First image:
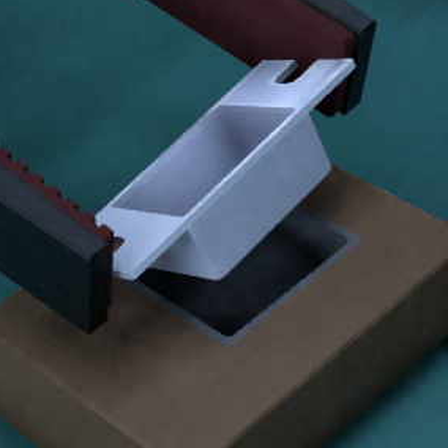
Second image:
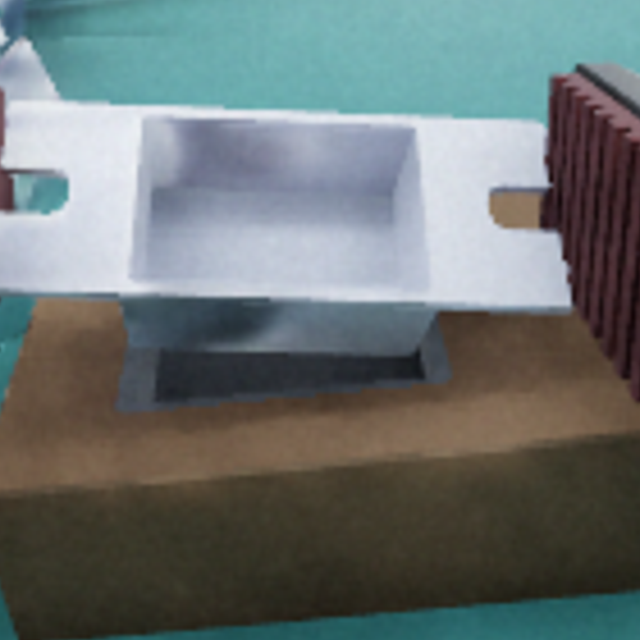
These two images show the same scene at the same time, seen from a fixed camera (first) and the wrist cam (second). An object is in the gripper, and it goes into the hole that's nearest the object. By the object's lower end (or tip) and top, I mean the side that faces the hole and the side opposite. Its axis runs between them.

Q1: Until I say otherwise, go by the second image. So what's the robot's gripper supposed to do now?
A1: Swing the object's top 8 degrees to the left and 28 degrees further from the camera, pivoting on its lower end. Move the object 0.6 mm further from the camera. Then slide it straight in.
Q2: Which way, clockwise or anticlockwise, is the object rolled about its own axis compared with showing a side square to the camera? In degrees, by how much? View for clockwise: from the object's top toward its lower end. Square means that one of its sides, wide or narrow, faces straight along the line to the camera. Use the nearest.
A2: anticlockwise, 6 degrees
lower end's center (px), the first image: [237, 219]
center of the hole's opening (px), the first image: [239, 257]
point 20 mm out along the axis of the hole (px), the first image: [240, 176]
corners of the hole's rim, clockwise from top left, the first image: [127, 273], [248, 183], [351, 240], [228, 338]
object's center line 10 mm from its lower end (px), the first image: [213, 177]
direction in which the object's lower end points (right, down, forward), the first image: [0.51, 0.77, 0.37]
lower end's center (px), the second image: [272, 268]
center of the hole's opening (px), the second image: [280, 327]
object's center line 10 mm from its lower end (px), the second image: [278, 222]
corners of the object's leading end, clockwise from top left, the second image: [141, 185], [401, 194], [414, 359], [127, 351]
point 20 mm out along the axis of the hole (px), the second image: [262, 185]
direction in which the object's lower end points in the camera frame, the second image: [-0.07, 0.55, 0.84]
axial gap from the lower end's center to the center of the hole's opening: 9.1 mm
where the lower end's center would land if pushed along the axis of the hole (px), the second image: [280, 330]
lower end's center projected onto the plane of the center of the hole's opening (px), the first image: [236, 255]
